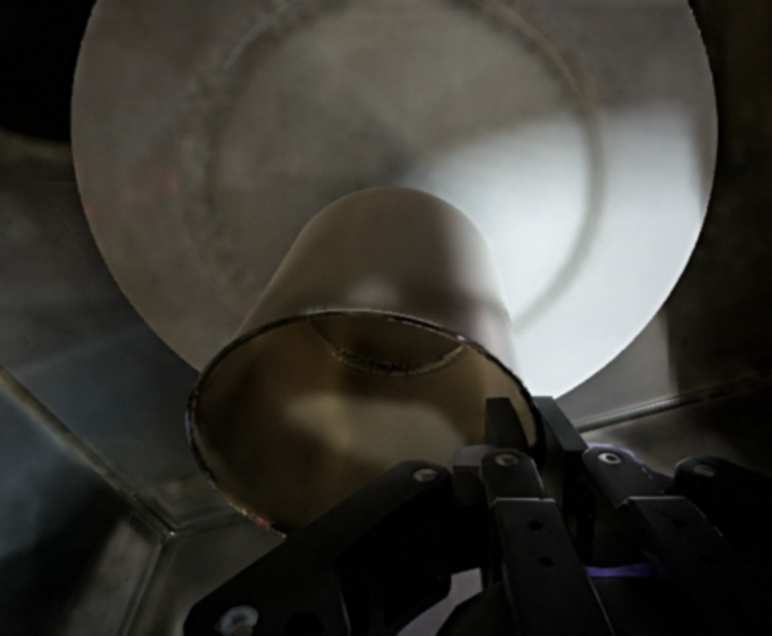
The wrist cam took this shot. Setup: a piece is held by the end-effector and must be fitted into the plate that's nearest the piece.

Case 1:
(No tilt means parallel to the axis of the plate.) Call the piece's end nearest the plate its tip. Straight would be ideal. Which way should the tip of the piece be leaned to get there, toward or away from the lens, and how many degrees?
Away from the lens, 2°
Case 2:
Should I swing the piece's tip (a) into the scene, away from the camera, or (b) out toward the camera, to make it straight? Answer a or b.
a
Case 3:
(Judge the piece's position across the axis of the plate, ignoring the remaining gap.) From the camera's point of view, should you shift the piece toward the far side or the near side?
The near side
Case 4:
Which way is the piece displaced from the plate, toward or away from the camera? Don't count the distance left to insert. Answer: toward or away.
away
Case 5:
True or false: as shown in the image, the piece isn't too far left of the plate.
True
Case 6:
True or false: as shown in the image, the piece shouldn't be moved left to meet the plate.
False
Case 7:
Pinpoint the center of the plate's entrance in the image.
[391, 229]
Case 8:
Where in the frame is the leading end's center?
[394, 284]
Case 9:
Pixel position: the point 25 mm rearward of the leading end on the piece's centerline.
[392, 324]
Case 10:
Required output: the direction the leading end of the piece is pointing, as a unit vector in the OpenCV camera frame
[0.00, -0.60, 0.80]
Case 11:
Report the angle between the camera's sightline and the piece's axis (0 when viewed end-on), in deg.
34
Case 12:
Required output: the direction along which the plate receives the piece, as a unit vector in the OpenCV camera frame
[-0.01, -0.57, 0.82]
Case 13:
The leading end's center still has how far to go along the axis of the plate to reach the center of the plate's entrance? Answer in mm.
3.5 mm
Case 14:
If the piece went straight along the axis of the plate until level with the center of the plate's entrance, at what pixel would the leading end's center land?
[395, 279]
